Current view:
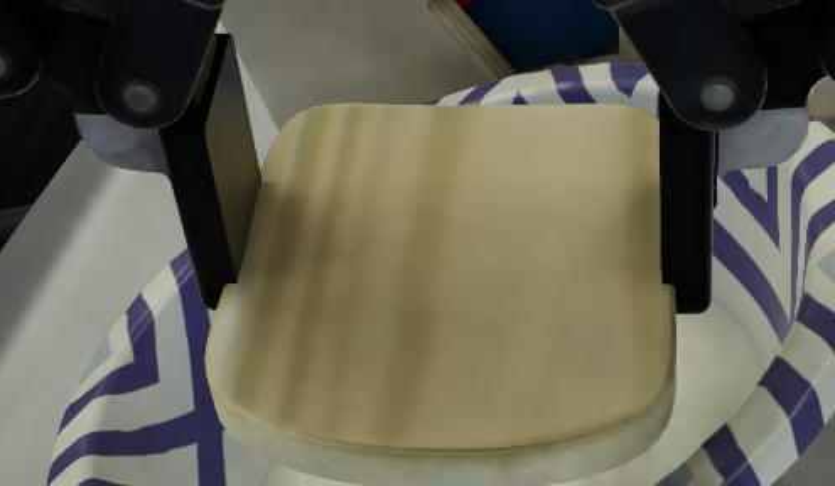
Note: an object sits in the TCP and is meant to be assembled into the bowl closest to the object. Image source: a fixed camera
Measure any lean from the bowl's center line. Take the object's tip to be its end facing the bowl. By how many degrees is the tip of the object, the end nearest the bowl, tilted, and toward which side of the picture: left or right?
14° to the left
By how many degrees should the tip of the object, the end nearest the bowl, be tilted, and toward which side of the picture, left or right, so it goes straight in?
14° to the right
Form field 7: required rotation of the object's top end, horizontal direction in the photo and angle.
Left, 14°
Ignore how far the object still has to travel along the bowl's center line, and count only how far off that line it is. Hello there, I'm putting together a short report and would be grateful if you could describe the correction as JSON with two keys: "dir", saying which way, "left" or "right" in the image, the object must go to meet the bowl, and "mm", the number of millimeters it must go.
{"dir": "left", "mm": 3.8}
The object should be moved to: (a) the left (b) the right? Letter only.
a
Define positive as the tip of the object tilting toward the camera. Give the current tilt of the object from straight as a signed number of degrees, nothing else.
-15
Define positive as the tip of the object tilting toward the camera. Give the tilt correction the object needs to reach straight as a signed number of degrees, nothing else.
15
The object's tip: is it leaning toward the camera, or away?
away
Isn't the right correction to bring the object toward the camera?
No
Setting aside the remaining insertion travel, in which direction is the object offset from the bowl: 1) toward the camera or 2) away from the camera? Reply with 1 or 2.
1
